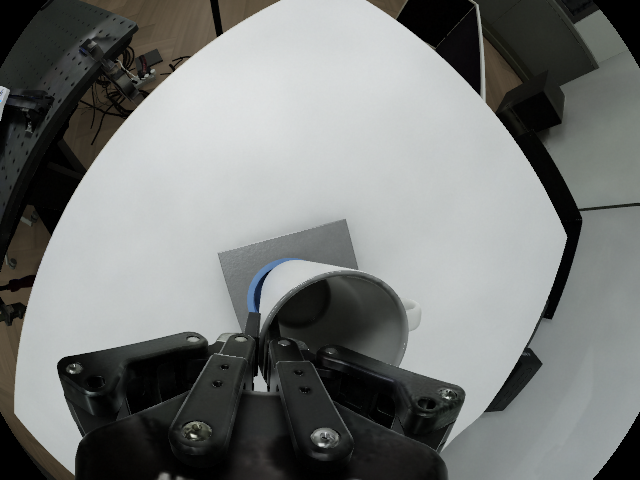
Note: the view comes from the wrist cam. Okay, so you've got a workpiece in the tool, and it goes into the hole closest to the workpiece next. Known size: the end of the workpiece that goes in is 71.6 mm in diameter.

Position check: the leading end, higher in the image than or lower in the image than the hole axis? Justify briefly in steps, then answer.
Leading end at [296, 294], hole at [290, 301]
Gap along the axis ≈ 4.5 mm
Pushed straight in, it lands at [296, 293]
Its miss has a component of 7.4 px toward the top of the picture
Scale that way ≈ 0.96 px/mm
Offset = 7.4 / 0.96 = 7.7 mm
Final answer: Higher
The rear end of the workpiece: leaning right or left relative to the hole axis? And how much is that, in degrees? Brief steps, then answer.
Leading end at [296, 294]
50 mm back along its center line: [307, 309]
If it were straight, that would be at [302, 307]
The difference has a component of 4.5 px right
At about 1.24 px/mm, that's 4.5 / 1.24 = 3.6 mm
Its rear end leans asin(3.6 / 50) = 4° that way, so its leading end points left
Final answer: Right, 4°
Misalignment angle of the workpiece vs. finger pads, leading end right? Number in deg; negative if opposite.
-4
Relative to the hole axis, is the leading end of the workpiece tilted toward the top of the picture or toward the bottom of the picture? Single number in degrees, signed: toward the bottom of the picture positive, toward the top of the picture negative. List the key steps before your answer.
Leading end at [296, 294]
50 mm back along its center line: [307, 309]
If it were straight, that would be at [302, 307]
The difference has a component of 2.3 px toward the bottom of the picture
At about 1.2 px/mm, that's 2.3 / 1.2 = 1.9 mm
Its rear end leans asin(1.9 / 50) = 2° that way, so its leading end points toward the top of the picture
Final answer: -2
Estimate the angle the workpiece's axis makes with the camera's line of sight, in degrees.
17°
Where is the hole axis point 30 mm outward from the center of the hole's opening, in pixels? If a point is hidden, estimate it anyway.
[293, 308]
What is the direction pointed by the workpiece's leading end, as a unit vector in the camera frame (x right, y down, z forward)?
[-0.26, -0.02, 0.96]
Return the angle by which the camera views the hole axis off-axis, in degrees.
14°
